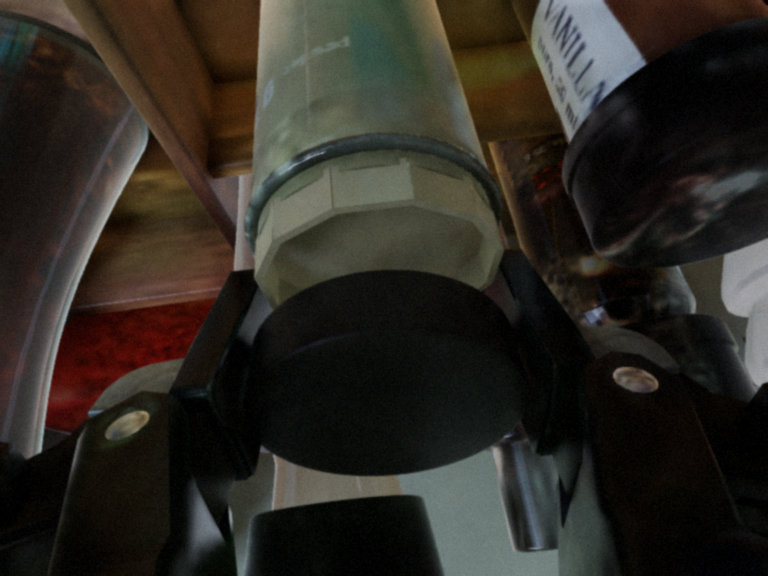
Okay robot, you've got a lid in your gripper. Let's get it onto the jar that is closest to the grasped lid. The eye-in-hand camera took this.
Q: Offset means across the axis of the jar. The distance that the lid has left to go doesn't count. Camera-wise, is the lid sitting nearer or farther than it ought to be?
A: farther
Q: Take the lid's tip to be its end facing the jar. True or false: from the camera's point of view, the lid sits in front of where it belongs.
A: False
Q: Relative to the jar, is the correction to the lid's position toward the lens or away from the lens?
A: Toward the lens
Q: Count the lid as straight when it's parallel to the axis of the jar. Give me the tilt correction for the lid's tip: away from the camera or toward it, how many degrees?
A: Toward the camera, 15°
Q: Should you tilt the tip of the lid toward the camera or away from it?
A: toward
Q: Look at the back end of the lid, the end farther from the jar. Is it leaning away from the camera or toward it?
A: Toward it
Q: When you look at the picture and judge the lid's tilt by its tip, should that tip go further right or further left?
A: The tip should go further left.
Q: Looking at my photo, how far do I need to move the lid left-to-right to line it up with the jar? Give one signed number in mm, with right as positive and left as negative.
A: +1.4 mm
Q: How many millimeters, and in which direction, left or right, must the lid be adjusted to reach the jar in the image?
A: 1.4 mm, right
